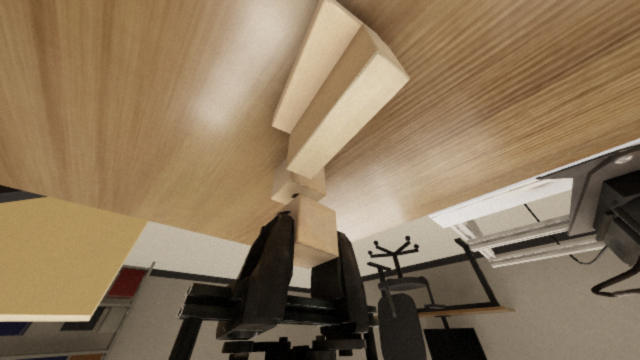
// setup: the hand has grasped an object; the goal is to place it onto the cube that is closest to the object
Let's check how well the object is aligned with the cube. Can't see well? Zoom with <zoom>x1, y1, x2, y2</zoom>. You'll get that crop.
<zoom>240, 140, 390, 290</zoom>
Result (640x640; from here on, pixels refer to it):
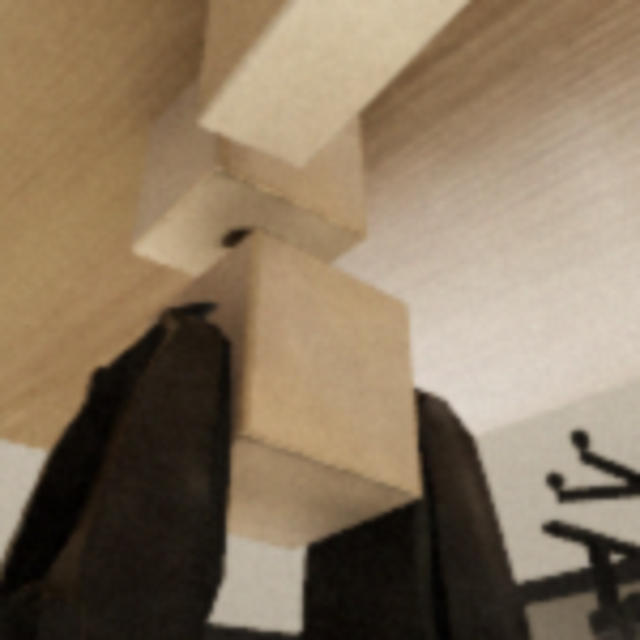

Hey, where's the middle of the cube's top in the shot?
(249, 246)

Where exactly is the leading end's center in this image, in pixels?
(279, 310)

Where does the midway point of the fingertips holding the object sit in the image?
(280, 379)

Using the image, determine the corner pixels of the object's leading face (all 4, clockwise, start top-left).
(145, 316), (256, 226), (415, 303), (296, 375)

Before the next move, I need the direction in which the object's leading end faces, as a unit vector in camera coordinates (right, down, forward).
[-0.02, -0.74, 0.67]

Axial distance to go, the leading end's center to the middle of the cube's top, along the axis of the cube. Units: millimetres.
13.9 mm

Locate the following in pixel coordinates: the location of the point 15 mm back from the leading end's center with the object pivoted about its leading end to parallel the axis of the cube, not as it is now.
(277, 400)

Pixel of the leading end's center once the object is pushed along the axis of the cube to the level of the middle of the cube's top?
(281, 237)

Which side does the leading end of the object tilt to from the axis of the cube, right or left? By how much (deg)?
1° right

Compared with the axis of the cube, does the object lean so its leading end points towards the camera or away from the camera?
Away

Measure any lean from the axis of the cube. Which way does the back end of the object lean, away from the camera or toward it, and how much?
Toward the camera, 3 degrees.

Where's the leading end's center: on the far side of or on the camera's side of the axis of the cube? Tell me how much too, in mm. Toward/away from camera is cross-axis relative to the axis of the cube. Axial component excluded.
3.0 mm to the camera's side

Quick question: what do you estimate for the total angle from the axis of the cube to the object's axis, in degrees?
3
